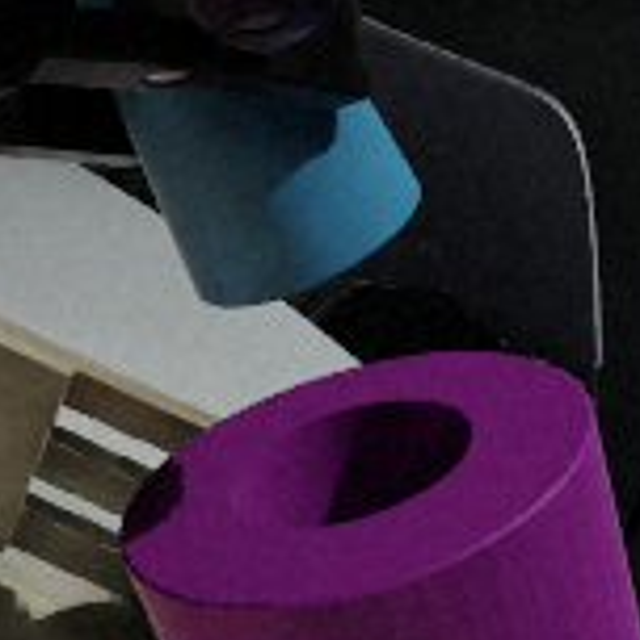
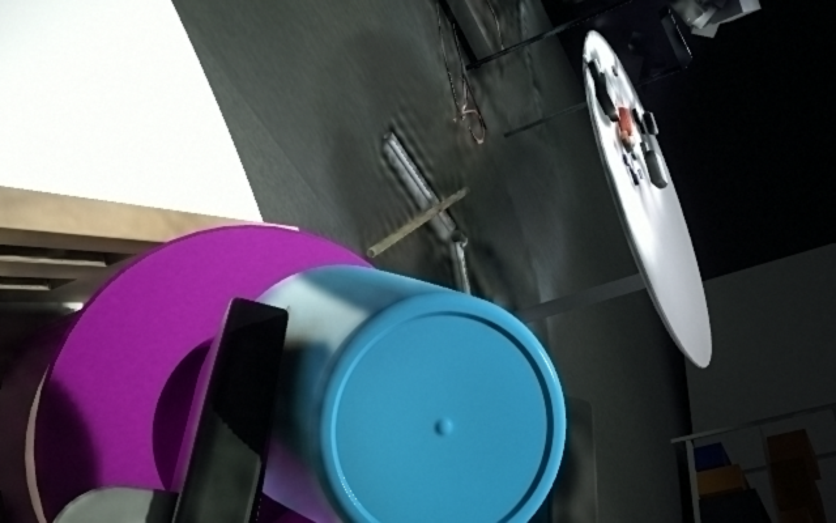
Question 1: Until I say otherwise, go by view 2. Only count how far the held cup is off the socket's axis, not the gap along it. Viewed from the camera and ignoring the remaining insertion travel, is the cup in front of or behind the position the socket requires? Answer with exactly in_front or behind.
behind
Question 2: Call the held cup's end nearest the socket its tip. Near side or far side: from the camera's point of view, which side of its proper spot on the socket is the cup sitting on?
Far side
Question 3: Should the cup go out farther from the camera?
No
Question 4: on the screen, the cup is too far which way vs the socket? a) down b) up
b
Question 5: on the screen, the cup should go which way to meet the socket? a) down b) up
a
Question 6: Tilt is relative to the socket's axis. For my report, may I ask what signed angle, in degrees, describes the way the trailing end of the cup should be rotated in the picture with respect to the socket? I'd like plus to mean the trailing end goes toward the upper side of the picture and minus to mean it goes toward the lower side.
+8°
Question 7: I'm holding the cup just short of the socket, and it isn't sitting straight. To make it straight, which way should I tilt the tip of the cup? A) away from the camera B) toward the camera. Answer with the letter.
B
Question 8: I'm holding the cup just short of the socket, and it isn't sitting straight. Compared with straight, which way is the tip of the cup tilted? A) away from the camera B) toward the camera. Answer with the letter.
A
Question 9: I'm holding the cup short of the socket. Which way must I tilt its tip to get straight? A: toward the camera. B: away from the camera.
A
